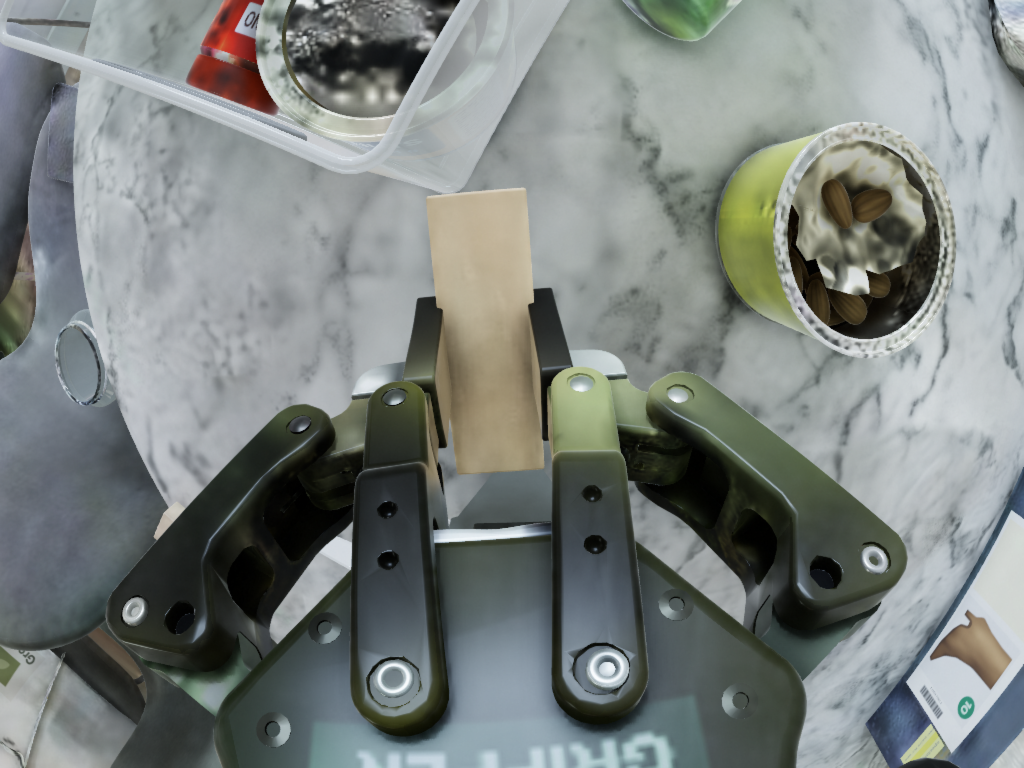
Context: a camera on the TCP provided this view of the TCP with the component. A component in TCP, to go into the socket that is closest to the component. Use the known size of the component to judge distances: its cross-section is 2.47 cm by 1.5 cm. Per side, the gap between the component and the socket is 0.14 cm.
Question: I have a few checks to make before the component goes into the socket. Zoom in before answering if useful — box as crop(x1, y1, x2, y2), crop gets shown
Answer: crop(230, 150, 800, 720)
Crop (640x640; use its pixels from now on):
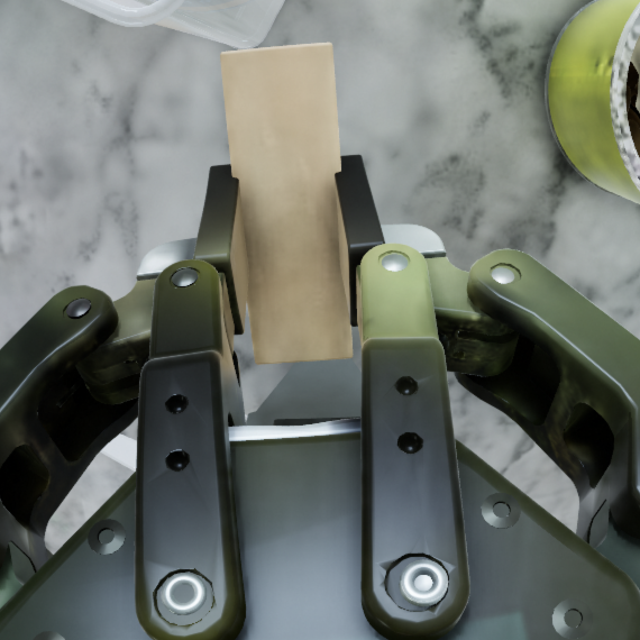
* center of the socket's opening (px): (319, 434)
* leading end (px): (304, 349)
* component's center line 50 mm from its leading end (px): (286, 157)
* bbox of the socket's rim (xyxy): [267, 416, 370, 453]
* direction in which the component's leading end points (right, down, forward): [0.07, 0.94, 0.33]
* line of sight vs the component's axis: 63°
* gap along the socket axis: 27 mm
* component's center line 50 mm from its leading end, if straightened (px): (291, 155)
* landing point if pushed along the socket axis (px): (310, 435)
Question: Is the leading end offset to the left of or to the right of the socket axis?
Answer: left
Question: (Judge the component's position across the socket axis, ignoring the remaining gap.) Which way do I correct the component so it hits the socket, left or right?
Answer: right
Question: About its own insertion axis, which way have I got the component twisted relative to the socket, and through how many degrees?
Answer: Counterclockwise, through 3 degrees.
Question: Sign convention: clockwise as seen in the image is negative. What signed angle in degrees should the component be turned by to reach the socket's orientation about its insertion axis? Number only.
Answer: -3
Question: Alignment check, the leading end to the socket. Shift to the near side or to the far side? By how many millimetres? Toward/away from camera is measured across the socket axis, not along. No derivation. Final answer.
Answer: 0 mm
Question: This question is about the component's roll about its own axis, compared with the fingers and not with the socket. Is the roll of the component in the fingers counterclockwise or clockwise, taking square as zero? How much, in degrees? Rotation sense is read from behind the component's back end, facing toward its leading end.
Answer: clockwise, 1°
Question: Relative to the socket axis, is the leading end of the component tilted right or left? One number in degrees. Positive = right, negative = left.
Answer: 1
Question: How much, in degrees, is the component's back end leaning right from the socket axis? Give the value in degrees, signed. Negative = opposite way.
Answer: -1
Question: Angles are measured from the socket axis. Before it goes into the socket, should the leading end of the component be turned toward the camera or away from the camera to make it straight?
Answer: toward
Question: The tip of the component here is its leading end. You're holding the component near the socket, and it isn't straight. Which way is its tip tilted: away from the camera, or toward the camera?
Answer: away
